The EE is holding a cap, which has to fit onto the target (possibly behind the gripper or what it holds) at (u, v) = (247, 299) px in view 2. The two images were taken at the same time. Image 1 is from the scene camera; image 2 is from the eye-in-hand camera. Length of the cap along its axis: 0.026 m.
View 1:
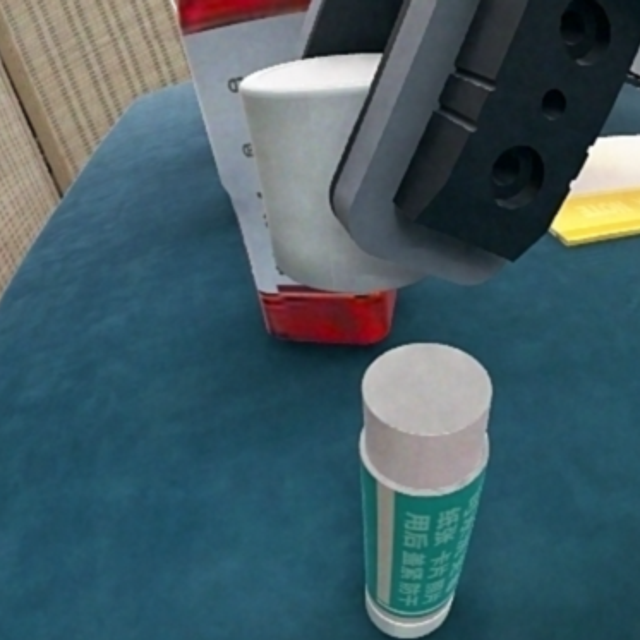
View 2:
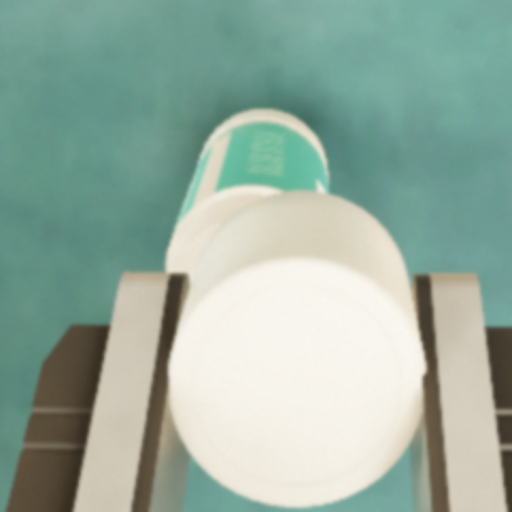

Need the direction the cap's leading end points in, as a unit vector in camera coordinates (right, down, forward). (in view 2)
[-0.03, -0.12, 0.99]
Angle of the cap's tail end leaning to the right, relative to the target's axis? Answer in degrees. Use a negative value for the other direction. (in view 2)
0
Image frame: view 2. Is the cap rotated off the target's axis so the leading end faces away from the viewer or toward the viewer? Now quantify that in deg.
2 degrees toward
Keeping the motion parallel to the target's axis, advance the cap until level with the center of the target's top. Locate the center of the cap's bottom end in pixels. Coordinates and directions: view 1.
(372, 368)
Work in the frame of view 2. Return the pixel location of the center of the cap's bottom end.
(300, 296)
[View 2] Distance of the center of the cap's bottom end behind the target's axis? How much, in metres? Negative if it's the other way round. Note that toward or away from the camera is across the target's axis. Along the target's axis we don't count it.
-0.008
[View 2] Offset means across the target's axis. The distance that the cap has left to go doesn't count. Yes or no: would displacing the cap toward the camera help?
No
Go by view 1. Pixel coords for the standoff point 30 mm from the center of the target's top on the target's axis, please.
(423, 214)
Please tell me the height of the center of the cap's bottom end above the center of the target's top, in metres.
0.024
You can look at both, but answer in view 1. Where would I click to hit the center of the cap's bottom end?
(359, 246)
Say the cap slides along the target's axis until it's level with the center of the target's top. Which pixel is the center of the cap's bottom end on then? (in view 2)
(301, 245)
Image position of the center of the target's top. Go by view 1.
(427, 384)
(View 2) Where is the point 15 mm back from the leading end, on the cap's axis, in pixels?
(298, 344)
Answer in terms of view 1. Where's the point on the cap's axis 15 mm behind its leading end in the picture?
(349, 148)
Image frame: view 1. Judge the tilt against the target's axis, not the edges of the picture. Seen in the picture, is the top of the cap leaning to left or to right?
right
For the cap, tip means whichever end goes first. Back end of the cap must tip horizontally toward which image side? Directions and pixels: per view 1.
Left
